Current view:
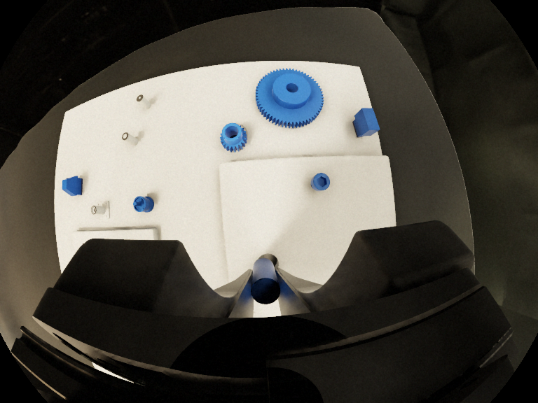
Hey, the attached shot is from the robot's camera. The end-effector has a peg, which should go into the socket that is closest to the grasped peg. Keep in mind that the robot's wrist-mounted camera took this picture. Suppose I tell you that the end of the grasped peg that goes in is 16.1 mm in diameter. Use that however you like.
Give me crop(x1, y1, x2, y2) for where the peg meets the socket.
crop(220, 230, 320, 330)
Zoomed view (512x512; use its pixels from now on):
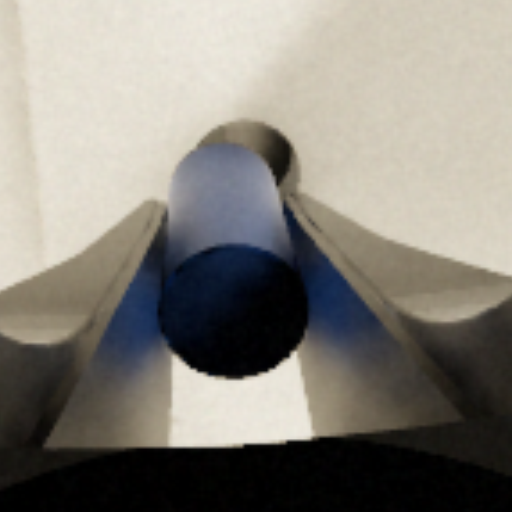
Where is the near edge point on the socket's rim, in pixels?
(237, 120)
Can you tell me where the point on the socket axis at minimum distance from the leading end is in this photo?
(244, 174)
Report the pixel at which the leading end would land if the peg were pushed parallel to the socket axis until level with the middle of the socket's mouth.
(222, 191)
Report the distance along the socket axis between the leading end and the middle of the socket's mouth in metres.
Hard to tell from nearly end-on: probably 0.0000 to 0.0030 m. A side view would help.
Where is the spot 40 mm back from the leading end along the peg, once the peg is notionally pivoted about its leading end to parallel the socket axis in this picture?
(230, 282)
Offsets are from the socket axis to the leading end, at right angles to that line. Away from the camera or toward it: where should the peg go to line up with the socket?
Toward it
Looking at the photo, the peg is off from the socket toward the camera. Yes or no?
No
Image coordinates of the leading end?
(222, 191)
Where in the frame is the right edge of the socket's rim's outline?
(299, 167)
